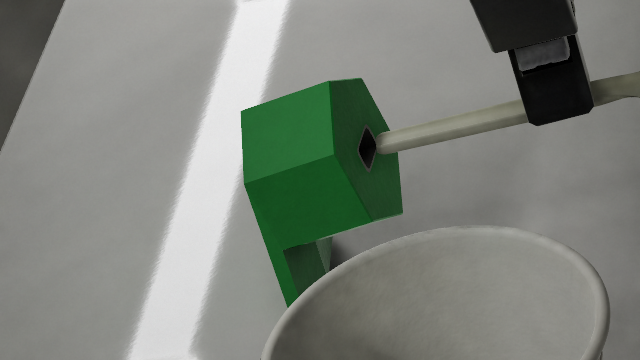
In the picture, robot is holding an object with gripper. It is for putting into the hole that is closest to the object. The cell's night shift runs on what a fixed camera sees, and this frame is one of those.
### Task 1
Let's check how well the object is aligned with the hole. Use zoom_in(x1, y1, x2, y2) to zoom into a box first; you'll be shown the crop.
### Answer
zoom_in(330, 50, 520, 240)
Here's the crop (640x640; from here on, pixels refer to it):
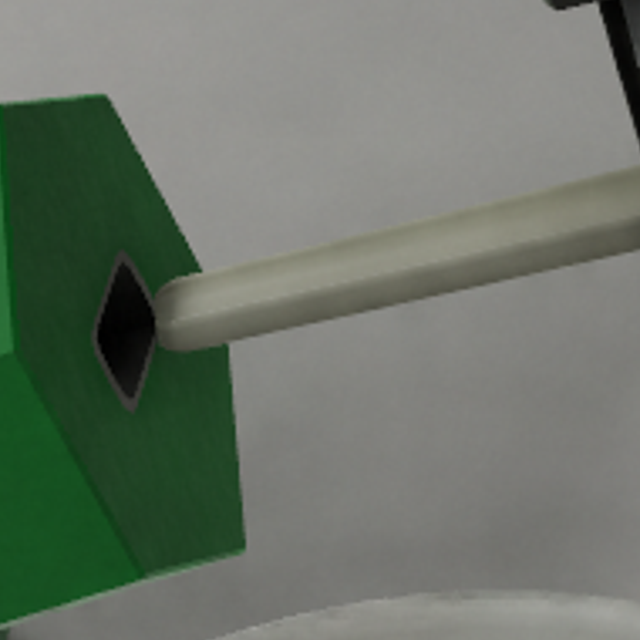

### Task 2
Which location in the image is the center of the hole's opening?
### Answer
[126, 330]

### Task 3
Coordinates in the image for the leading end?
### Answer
[157, 320]

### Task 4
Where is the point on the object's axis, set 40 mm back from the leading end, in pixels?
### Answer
[550, 227]

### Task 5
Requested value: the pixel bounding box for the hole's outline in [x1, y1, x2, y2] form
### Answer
[97, 263, 155, 399]

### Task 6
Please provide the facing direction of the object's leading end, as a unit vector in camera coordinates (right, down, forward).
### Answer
[-0.96, 0.23, 0.16]

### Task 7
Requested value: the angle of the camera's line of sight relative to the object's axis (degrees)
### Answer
82.5°

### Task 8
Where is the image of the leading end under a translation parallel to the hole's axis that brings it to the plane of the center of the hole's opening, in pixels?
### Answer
[121, 332]

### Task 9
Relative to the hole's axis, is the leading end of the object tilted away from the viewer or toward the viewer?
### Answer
toward

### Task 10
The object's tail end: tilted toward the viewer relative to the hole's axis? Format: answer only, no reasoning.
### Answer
no

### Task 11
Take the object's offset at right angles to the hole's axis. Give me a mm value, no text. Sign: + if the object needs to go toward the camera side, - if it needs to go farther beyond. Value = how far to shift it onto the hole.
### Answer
-1.6

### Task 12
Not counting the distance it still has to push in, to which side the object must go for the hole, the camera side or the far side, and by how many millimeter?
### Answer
To the far side, 1.6 mm.

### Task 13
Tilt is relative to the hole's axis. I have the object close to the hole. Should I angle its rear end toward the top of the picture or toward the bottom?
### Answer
Top

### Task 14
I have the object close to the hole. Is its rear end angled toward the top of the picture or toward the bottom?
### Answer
Bottom
